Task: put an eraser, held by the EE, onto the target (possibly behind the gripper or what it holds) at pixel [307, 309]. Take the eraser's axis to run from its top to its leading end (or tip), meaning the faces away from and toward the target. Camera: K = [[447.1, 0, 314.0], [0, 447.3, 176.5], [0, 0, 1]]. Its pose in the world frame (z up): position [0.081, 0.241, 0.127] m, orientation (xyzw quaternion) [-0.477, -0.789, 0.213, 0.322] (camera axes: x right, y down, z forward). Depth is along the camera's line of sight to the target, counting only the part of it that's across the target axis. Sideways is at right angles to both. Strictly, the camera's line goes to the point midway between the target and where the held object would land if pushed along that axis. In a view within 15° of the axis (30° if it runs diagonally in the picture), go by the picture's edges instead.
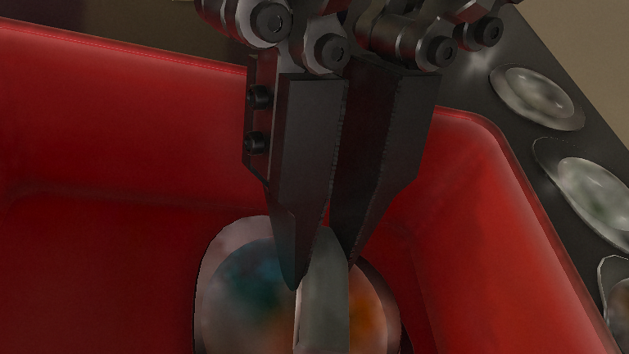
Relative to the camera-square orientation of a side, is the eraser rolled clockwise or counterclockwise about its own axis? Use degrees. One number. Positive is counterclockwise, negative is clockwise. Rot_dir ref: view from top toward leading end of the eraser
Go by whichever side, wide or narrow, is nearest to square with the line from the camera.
30
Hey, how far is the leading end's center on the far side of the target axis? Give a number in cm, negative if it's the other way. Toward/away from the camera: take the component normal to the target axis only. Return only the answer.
-0.02
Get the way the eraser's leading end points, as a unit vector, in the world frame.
[-0.02, -0.01, -1.00]
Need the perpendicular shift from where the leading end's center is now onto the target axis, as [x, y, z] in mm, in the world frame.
[-0.3, -0.1, 0.0]
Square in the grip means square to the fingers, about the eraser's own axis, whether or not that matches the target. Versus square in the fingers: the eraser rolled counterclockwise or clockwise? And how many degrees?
Clockwise, 27°
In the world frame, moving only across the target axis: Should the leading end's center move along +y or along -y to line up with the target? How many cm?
-y, 0.01 cm
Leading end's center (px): (317, 296)
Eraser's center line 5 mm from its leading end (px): (323, 288)
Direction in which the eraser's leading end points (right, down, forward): [-0.30, 0.63, 0.72]
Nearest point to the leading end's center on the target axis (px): (317, 295)
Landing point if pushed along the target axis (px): (307, 310)
